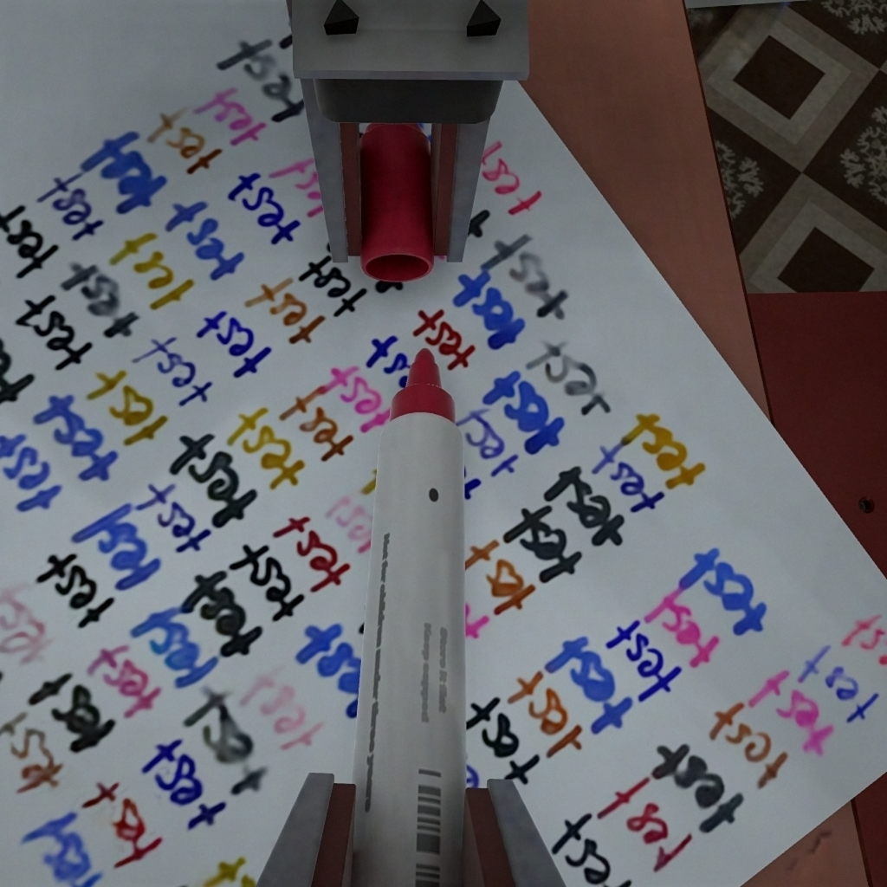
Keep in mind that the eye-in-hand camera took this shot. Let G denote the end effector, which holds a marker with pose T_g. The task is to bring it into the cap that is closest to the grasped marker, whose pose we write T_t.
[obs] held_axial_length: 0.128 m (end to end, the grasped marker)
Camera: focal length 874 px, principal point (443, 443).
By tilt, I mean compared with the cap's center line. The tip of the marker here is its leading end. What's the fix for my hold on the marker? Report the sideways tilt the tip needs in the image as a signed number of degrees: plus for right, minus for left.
-3°
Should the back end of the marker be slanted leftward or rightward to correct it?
It should be slanted rightward.
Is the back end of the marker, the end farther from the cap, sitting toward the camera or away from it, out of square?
Toward the camera
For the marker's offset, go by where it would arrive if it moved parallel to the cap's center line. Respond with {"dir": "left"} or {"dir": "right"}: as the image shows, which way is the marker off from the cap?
{"dir": "right"}
